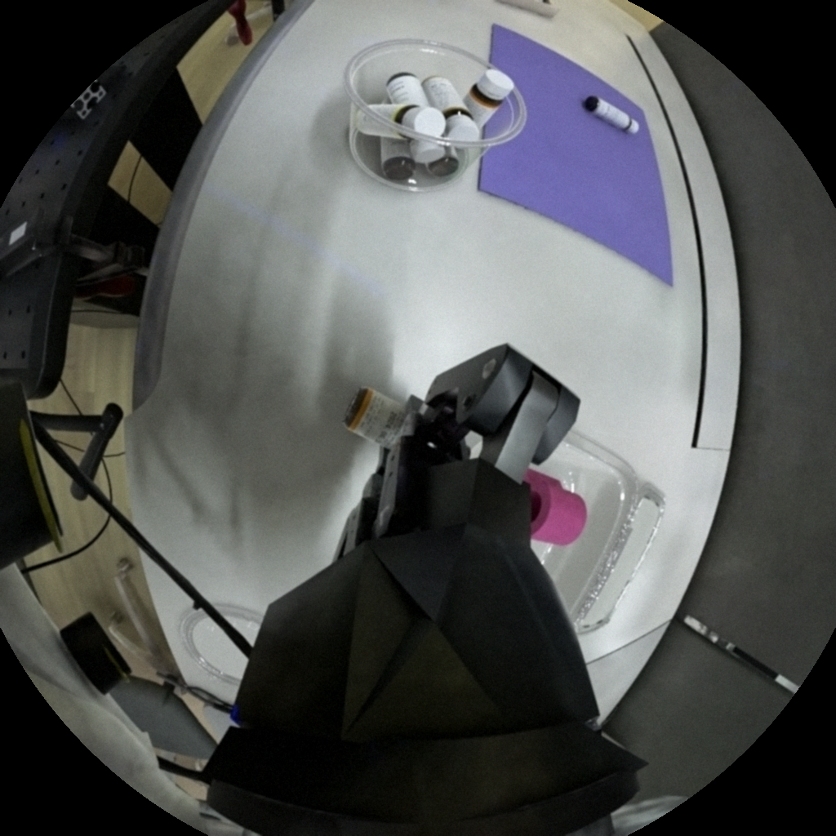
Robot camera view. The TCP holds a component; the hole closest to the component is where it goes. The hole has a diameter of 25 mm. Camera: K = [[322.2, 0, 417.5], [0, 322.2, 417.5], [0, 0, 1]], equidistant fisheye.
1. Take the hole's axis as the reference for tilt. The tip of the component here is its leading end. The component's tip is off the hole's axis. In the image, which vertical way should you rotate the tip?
Up

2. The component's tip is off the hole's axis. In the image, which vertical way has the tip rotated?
Down

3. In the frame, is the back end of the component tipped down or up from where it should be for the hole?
up

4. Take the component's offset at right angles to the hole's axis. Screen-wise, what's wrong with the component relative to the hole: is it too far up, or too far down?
It's too far up on the screen.

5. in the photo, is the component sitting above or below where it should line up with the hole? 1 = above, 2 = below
1

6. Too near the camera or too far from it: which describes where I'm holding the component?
Too near the camera.
